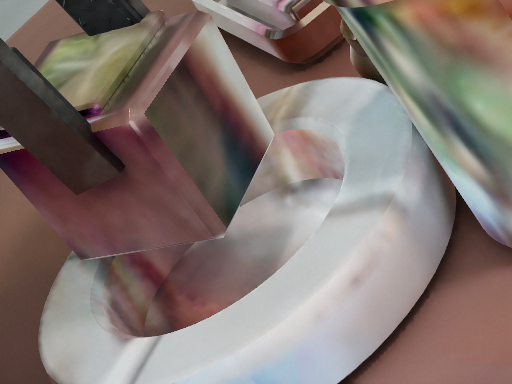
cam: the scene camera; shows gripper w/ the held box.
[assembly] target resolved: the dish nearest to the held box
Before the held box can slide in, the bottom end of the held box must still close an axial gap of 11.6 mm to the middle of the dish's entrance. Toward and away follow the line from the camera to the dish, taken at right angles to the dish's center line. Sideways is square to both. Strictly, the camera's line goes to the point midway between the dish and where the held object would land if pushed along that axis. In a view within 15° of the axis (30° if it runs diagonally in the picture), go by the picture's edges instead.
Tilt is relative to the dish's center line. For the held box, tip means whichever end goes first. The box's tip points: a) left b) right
a

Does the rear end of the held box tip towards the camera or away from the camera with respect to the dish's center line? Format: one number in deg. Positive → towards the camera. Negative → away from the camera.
+2

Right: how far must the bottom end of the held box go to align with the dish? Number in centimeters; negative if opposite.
+0.59

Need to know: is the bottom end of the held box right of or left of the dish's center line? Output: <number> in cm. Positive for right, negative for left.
-0.59

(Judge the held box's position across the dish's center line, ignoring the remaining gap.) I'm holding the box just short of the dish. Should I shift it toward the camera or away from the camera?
I should shift it toward the camera.

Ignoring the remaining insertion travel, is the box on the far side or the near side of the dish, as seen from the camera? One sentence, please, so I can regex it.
It is on the far side.

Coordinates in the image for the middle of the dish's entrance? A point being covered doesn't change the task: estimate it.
[215, 222]

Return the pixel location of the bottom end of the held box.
[180, 204]

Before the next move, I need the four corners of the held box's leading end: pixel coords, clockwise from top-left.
[140, 171], [276, 144], [225, 240], [84, 263]

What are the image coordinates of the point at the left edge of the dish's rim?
[95, 318]

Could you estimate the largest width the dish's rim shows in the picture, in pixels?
307

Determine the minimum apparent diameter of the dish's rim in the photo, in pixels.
138

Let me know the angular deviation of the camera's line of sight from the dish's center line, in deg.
63

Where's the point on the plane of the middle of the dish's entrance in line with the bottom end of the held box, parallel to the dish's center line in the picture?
[198, 227]

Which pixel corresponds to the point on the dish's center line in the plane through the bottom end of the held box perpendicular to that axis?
[197, 199]
